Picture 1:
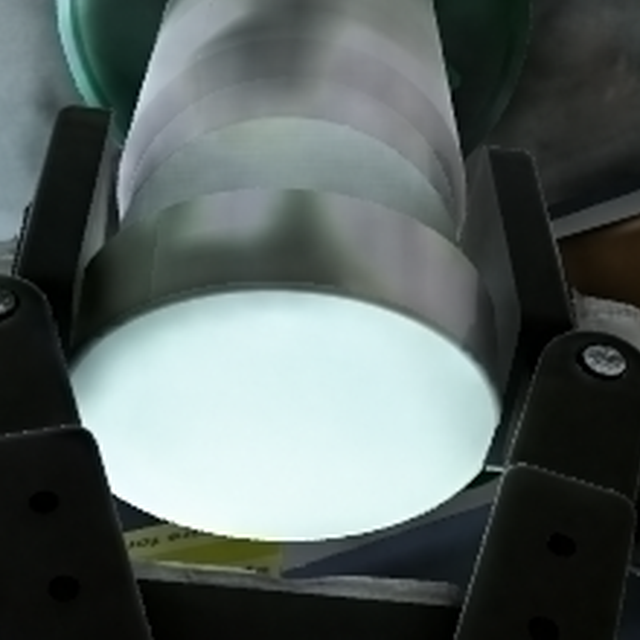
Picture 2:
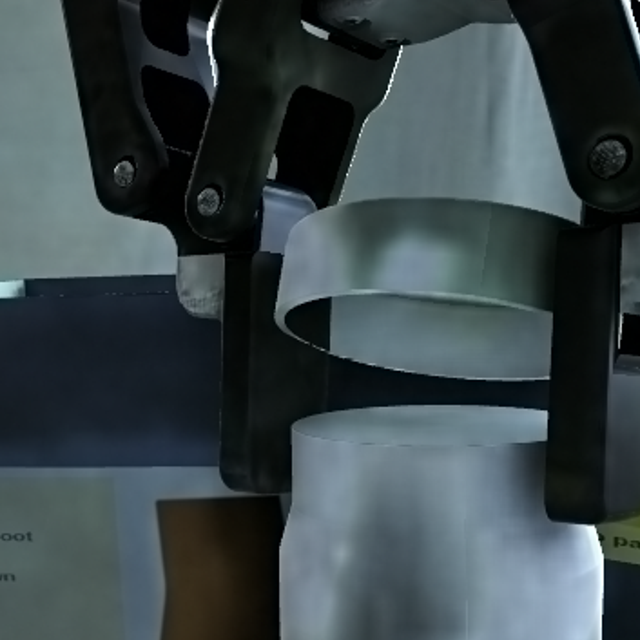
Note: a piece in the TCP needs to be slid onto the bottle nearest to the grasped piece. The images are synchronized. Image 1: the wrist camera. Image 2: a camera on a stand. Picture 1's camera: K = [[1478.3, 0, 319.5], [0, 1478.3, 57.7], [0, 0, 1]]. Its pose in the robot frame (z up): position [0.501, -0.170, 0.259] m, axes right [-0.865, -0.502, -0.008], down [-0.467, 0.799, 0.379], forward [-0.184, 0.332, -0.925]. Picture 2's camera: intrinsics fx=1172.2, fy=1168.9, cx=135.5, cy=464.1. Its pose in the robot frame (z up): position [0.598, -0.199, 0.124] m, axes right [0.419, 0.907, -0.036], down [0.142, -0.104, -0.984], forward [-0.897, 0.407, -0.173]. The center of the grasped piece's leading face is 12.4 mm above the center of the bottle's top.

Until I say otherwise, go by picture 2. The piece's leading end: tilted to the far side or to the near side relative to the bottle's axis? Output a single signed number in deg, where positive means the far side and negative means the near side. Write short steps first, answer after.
If it were straight, the piece would be seen about 86° from end-on
It's seen about 104° from end-on
Its back end leans 104 - 86 = 18° to the far side, so its leading end points to the near side
Answer: -18
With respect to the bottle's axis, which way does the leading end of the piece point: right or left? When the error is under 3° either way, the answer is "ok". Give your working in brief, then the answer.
Leading end at (439, 340)
10 mm back along its center line: (449, 275)
If it were straight, that would be at (440, 272)
The difference has a component of 8.8 px right
At about 6.96 px/mm, that's 8.8 / 6.96 = 1.3 mm
Its back end leans asin(1.3 / 10) = 7° that way, so its leading end points left
Answer: Left
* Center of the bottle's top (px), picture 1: (288, 275)
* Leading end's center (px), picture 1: (283, 331)
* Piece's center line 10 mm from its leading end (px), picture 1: (280, 403)
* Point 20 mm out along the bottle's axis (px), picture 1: (283, 366)
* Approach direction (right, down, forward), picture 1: [0.01, -0.38, 0.93]
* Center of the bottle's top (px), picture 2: (436, 422)
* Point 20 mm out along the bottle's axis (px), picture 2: (437, 289)
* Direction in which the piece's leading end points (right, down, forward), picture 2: [-0.17, 0.98, -0.11]
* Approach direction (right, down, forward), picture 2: [0.04, 0.98, 0.17]
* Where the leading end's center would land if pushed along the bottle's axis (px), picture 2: (439, 422)
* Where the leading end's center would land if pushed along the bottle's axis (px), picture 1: (286, 276)
